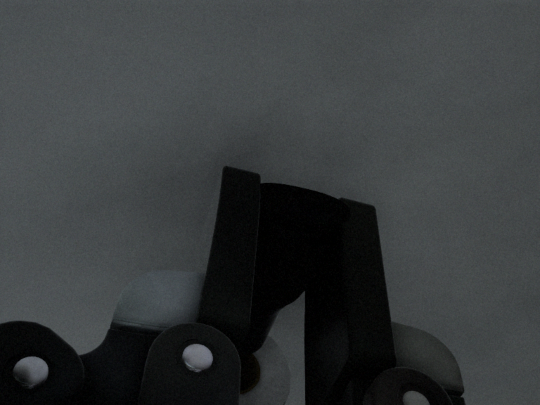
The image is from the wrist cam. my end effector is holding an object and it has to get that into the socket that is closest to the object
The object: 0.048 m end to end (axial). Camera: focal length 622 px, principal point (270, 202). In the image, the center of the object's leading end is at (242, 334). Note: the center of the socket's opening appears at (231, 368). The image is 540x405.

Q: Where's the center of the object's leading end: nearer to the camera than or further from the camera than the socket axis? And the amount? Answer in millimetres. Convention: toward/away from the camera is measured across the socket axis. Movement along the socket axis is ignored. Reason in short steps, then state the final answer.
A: Leading end at (242, 334), socket at (231, 368)
Gap along the axis ≈ 10.2 mm
Pushed straight in, it lands at (231, 358)
Its miss has a component of 8.1 px further from the camera
Scale that way ≈ 3.46 px/mm
Offset = 8.1 / 3.46 = 2.3 mm
=> 2.3 mm further
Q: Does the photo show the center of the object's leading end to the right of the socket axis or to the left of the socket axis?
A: left
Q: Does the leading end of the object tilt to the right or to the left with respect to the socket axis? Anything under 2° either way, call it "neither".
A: neither
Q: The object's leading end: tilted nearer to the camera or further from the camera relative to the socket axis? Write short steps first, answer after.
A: Leading end at (242, 334)
30 mm back along its center line: (276, 259)
If it were straight, that would be at (281, 247)
The difference has a component of 12.0 px nearer to the camera
At about 3.44 px/mm, that's 12.0 / 3.44 = 3.5 mm
Its rear end leans asin(3.5 / 30) = 7° that way, so its leading end points further from the camera
=> further
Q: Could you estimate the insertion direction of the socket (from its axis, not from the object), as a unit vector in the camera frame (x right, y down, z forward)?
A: [-0.29, 0.72, 0.63]
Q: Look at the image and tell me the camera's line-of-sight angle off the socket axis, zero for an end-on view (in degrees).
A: 36
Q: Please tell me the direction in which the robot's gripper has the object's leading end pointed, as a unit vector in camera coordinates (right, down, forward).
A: [-0.26, 0.65, 0.72]
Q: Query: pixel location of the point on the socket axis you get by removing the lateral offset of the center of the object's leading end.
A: (243, 343)
